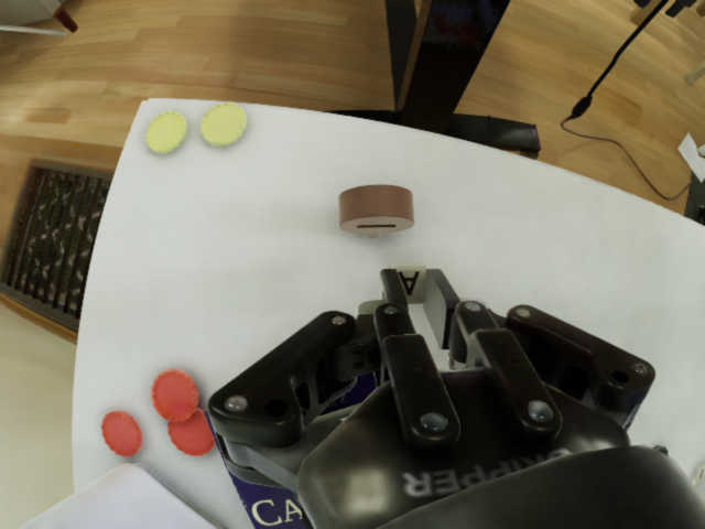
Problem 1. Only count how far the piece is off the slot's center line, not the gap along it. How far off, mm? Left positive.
-14.5 mm
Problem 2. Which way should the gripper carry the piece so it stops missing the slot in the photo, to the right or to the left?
It should carry it to the left.
